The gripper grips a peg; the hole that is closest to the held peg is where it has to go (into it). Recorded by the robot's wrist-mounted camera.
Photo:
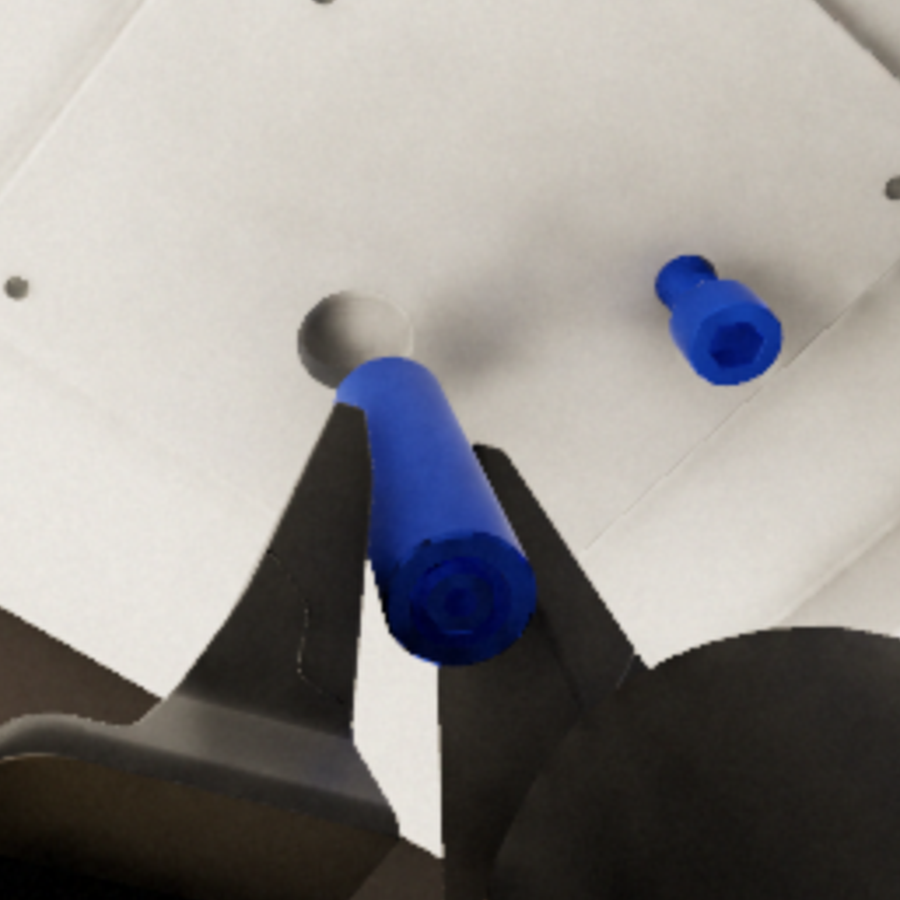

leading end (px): (388, 407)
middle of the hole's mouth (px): (355, 342)
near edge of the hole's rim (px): (343, 291)
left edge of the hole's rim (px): (298, 354)
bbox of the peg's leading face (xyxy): [332, 355, 444, 459]
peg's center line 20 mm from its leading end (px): (412, 473)
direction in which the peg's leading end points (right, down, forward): [-0.05, -0.28, 0.96]
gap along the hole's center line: 11.2 mm
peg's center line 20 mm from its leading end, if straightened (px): (408, 490)
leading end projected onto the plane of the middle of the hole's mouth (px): (379, 369)
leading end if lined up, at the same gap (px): (362, 379)
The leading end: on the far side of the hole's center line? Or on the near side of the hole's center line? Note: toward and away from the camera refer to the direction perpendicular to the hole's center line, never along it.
far side
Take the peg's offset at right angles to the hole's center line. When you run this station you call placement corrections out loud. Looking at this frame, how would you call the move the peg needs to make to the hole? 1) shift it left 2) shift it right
1
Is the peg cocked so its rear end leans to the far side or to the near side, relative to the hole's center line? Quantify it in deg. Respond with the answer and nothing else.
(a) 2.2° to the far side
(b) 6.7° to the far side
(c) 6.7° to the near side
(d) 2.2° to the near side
c
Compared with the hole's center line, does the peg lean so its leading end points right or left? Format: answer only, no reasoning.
left
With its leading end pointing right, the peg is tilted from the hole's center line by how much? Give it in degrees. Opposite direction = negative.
-3.0
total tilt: 7.3°
